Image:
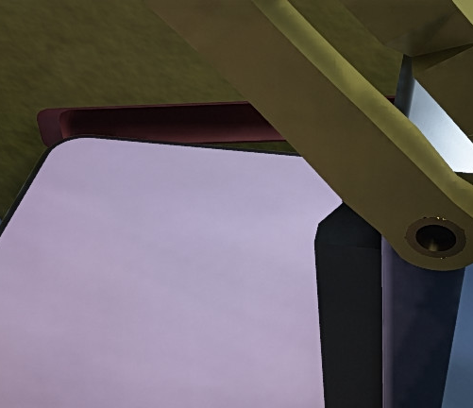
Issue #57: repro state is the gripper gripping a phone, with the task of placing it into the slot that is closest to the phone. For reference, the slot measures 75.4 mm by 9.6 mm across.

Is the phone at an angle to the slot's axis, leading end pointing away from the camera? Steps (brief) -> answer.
Leading end at (226, 158)
50 mm back along its center line: (163, 318)
If it were straight, that would be at (203, 337)
The difference has a component of 11.7 px toward the camera
At about 3.89 px/mm, that's 11.7 / 3.89 = 3.0 mm
Its back end leans asin(3.0 / 50) = 3° that way, so its leading end points away from the camera
Answer: Yes
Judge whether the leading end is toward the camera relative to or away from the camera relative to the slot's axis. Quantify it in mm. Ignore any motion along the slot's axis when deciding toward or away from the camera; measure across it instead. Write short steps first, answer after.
Leading end at (226, 158), slot at (238, 122)
Gap along the axis ≈ 6.6 mm
Pushed straight in, it lands at (229, 138)
Its miss has a component of 17.0 px away from the camera
Scale that way ≈ 3.79 px/mm
Offset = 17.0 / 3.79 = 4.5 mm
Answer: Away, 4.5 mm
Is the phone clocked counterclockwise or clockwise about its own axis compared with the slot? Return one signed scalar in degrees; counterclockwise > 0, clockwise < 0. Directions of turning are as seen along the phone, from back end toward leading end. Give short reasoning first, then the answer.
Across its leading end, its midline runs from (74, 144) to (387, 173)
Matched to the slot, that would run from (75, 150) to (387, 166)
So it's rolled about 3° clockwise
Answer: -3
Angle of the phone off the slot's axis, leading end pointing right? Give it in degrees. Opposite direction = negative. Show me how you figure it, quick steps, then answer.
Leading end at (226, 158)
50 mm back along its center line: (163, 318)
If it were straight, that would be at (203, 337)
The difference has a component of 42.5 px left
At about 5.68 px/mm, that's 42.5 / 5.68 = 7.5 mm
Its back end leans asin(7.5 / 50) = 9° that way, so its leading end points right
Answer: 9
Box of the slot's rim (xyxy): [61, 97, 423, 145]
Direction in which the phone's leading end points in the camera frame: [0.23, -0.59, 0.78]
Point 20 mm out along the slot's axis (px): (231, 185)
